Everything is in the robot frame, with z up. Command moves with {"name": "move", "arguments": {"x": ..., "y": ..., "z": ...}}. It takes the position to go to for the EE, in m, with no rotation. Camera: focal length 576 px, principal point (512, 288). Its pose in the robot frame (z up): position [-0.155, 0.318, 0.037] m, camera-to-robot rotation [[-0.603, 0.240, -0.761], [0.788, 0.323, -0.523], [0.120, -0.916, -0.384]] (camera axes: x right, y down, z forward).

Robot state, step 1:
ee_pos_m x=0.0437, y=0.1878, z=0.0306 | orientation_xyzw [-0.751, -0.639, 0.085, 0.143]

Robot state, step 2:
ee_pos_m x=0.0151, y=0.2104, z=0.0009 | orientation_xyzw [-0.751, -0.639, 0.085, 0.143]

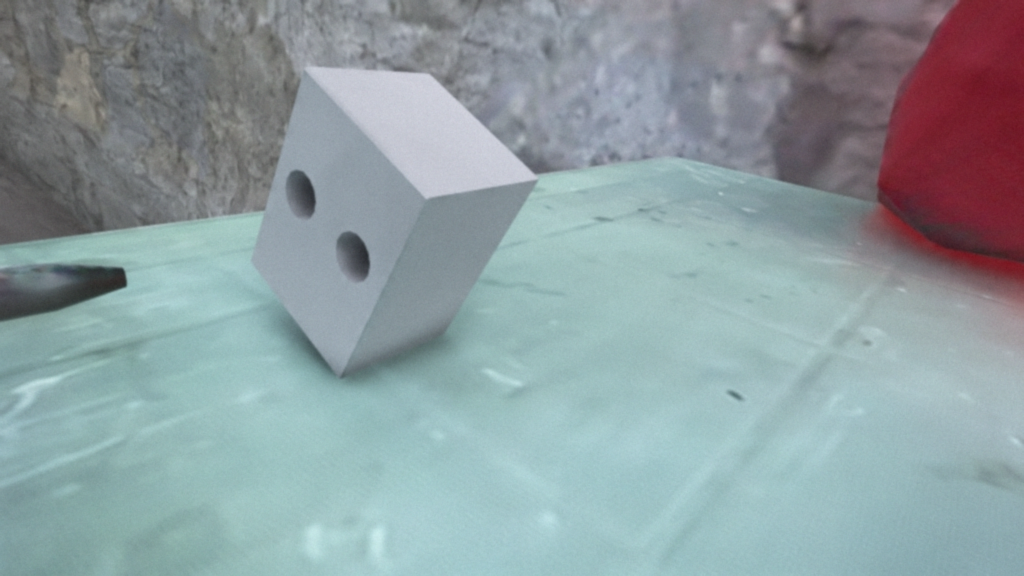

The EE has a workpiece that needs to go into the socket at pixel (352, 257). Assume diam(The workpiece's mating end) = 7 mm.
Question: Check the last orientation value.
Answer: [-0.751, -0.639, 0.085, 0.143]
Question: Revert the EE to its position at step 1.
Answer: {"name": "move", "arguments": {"x": 0.0437, "y": 0.1878, "z": 0.0306}}
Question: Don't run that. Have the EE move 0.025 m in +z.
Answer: {"name": "move", "arguments": {"x": 0.0151, "y": 0.2104, "z": 0.0259}}
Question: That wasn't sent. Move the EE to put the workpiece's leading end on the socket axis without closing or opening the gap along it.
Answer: {"name": "move", "arguments": {"x": 0.0151, "y": 0.2189, "z": -0.0004}}
